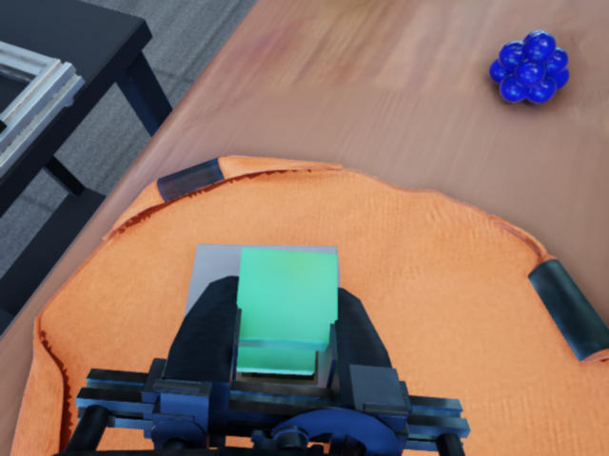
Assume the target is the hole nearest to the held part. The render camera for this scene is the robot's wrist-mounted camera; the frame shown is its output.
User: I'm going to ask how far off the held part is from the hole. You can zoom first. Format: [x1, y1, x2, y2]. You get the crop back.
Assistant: [130, 246, 340, 456]
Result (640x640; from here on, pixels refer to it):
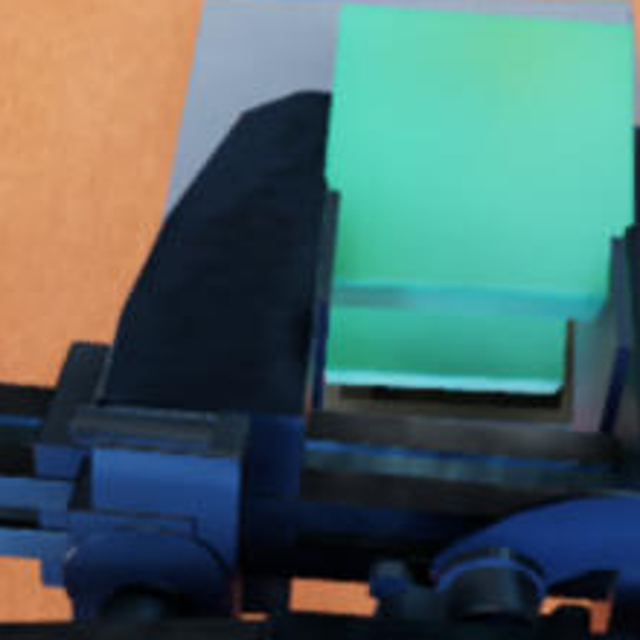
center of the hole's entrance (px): (458, 296)
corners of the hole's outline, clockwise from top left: (364, 192), (572, 198), (560, 410), (339, 398)
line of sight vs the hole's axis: 16°
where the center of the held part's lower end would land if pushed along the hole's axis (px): (457, 294)
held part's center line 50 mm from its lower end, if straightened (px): (369, 165)
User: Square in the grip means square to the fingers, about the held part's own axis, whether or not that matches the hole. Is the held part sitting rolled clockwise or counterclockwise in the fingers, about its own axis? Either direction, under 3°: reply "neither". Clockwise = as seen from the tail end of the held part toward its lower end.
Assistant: neither
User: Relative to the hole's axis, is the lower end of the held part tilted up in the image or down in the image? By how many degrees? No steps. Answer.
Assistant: up, 1°
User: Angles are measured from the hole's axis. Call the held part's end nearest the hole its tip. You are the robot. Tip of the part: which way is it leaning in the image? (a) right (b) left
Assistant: b
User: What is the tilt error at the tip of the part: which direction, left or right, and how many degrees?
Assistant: Left, 13°
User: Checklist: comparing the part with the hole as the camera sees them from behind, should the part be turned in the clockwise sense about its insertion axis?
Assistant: Yes
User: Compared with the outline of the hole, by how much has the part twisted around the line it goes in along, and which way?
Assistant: Anticlockwise, 2°.
